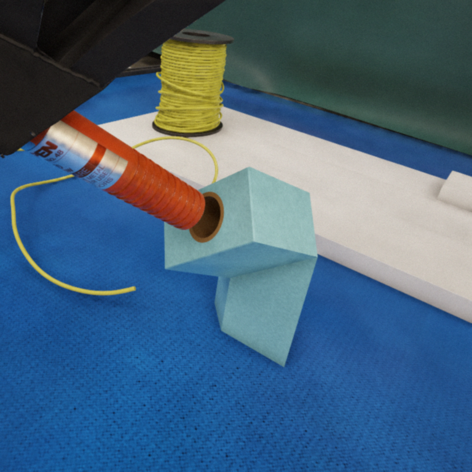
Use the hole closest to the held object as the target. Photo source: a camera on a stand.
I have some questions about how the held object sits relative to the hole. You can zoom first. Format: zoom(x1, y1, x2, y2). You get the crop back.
zoom(30, 100, 280, 350)
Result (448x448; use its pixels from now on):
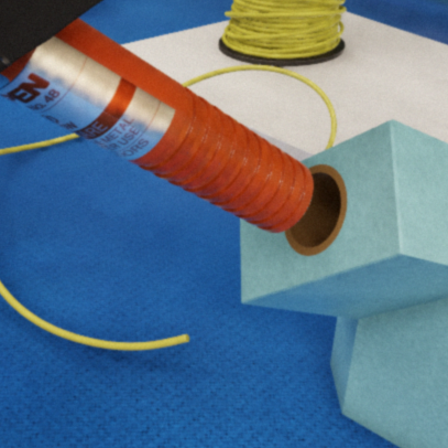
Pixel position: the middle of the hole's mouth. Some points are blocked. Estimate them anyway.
[313, 209]
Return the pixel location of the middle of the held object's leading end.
[285, 198]
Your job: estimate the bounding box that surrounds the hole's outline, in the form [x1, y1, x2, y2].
[288, 172, 341, 247]
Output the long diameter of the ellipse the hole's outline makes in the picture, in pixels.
76 px
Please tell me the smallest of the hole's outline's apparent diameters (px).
50 px
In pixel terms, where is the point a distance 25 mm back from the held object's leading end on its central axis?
[202, 150]
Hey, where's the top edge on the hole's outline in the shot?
[323, 172]
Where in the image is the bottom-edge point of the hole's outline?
[303, 246]
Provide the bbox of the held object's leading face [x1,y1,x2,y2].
[257, 163, 315, 234]
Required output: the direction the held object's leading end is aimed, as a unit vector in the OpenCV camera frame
[0.57, 0.33, 0.75]
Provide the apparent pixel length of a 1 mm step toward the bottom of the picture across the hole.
4.3
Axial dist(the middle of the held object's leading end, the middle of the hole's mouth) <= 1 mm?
No
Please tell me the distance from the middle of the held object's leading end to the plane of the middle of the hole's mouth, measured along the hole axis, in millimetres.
10.8 mm
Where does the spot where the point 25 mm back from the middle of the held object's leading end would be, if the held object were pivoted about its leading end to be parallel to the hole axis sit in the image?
[189, 171]
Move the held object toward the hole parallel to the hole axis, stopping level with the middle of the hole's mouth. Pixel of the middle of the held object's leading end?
[321, 208]
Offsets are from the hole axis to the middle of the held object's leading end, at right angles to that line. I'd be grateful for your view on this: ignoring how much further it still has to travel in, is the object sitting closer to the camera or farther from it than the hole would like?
closer
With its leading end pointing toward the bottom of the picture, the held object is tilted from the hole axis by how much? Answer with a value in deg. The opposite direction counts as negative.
11
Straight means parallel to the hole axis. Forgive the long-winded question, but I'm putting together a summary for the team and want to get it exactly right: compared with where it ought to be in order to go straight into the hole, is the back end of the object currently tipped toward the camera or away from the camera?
Toward
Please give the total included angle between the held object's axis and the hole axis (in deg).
12 degrees
